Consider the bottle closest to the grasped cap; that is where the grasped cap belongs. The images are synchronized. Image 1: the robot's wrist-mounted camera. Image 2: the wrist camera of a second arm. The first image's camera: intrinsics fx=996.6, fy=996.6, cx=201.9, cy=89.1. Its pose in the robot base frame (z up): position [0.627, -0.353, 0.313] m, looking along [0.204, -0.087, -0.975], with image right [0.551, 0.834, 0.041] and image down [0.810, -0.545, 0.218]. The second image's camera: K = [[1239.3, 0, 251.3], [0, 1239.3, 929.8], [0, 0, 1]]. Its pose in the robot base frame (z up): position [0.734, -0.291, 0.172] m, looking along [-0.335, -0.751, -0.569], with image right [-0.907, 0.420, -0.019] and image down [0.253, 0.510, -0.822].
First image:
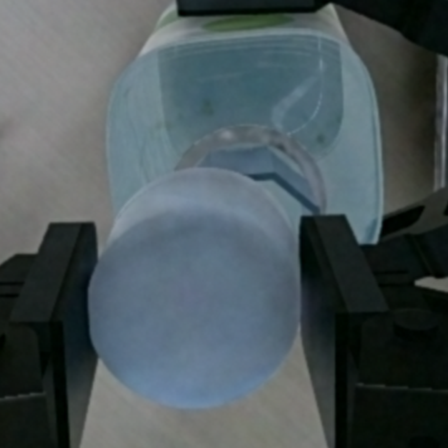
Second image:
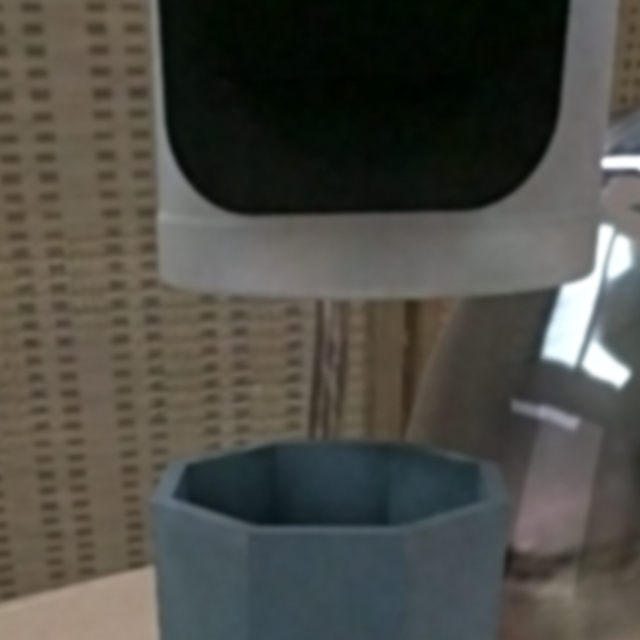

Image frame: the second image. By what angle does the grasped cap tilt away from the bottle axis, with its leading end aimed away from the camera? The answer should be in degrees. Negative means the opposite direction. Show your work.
If it were straight, the grasped cap would be seen about 83° from end-on
It's seen about 85° from end-on
Its back end leans 85 - 83 = 2° away from the camera, so its leading end points toward the camera
So: -2

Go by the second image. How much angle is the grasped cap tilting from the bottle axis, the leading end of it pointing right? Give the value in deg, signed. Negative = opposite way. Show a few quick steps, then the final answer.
Leading end at [374, 274]
10 mm back along its center line: [379, 114]
If it were straight, that would be at [380, 114]
The difference has a component of 0.5 px left
At about 14.33 px/mm, that's 0.5 / 14.33 = 0.0 mm
Its back end leans asin(0.0 / 10) = 0° that way
So: 0

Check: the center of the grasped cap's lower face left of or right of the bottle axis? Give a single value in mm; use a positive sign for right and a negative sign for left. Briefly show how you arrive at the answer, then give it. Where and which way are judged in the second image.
Leading end at [374, 274], bottle at [330, 480]
Gap along the axis ≈ 12.6 mm
Pushed straight on, it lands at [369, 451]
Its miss has a component of 37.4 px right
Scale that way ≈ 12.92 px/mm
Offset = 37.4 / 12.92 = 2.9 mm
So: +2.9

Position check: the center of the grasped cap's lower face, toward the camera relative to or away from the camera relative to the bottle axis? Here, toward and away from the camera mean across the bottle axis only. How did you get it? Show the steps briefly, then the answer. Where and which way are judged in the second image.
The second image: leading end at [374, 274], bottle at [330, 480]
The first image: leading end at [203, 259], bottle at [250, 243]
Let g be the gap along the axis, d the offset away from the second image's camera, and s the offset to the right in the second image
s ≈ 2.9 mm
In the second image it looks 14.5 mm out along the axis: 0.97 g + 0.26 d = 14.5
In the first image it looks -8.2 mm across the axis (right is positive): -0.99 d + 0.15 s = -8.2
Solving: g = 12.6 mm, d = 8.7 mm
So: away
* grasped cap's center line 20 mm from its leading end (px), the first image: [205, 313]
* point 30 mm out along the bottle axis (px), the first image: [268, 317]
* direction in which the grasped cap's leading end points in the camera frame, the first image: [-0.01, -0.22, 0.97]
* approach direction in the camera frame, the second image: [0.02, 0.82, 0.57]
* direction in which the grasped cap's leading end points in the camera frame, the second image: [0.02, 0.84, 0.55]
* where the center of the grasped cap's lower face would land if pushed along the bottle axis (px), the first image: [200, 232]

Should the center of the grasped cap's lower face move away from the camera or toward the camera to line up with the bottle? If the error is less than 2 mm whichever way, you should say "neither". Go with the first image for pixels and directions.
away
